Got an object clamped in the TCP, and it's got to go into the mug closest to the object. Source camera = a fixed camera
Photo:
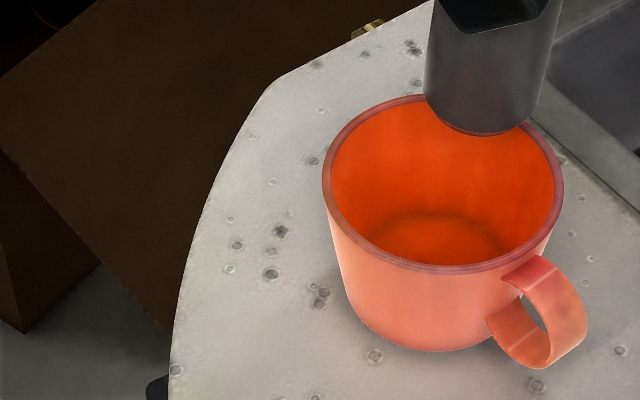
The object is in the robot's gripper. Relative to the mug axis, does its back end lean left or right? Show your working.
Leading end at [477, 100]
20 mm back along its center line: [489, 41]
If it were straight, that would be at [485, 39]
The difference has a component of 4.9 px right
At about 4.34 px/mm, that's 4.9 / 4.34 = 1.1 mm
Its back end leans asin(1.1 / 20) = 3° that way, so its leading end points left
Final answer: Right
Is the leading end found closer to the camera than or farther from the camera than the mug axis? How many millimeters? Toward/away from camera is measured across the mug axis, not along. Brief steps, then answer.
Leading end at [477, 100], mug at [442, 177]
Gap along the axis ≈ 5.9 mm
Pushed straight in, it lands at [475, 117]
Its miss has a component of 63.4 px farther from the camera
Scale that way ≈ 3.03 px/mm
Offset = 63.4 / 3.03 = 20.9 mm
Final answer: Farther, 20.9 mm
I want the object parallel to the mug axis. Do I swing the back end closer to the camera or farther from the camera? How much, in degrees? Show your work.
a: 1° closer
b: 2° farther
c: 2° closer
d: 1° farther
If it were straight, the object would be seen about 45° from end-on
It's seen about 43° from end-on
Its back end leans 45 - 43 = 2° closer to the camera, so its leading end points farther from the camera
Final answer: b
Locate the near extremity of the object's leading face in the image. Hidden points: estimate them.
[473, 138]
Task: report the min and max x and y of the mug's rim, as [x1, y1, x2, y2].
[331, 98, 554, 264]
